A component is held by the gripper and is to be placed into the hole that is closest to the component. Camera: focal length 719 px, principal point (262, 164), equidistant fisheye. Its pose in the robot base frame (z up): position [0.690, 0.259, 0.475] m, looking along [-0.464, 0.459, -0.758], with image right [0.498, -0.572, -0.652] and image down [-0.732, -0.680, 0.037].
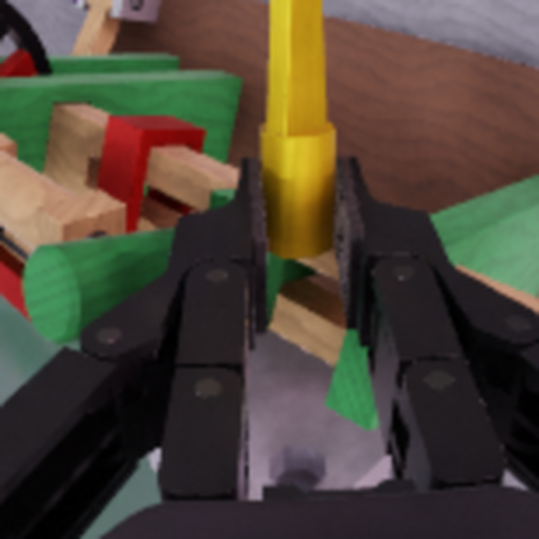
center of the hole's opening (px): (297, 467)
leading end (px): (297, 244)
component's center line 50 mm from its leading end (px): (296, 26)
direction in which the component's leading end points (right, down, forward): [0.02, 0.95, 0.32]
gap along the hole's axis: 81.2 mm
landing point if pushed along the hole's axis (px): (297, 459)

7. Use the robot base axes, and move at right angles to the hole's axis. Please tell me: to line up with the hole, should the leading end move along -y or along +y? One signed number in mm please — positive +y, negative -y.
-2.3

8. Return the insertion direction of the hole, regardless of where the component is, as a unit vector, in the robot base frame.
[-0.85, -0.38, -0.36]

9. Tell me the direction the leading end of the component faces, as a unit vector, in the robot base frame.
[-0.83, -0.51, -0.22]

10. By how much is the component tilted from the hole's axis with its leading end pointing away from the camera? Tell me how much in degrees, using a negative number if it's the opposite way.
-11

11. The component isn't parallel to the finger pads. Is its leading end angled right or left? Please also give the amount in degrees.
0°

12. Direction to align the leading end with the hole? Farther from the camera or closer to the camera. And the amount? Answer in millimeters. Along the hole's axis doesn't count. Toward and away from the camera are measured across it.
closer, 3.3 mm
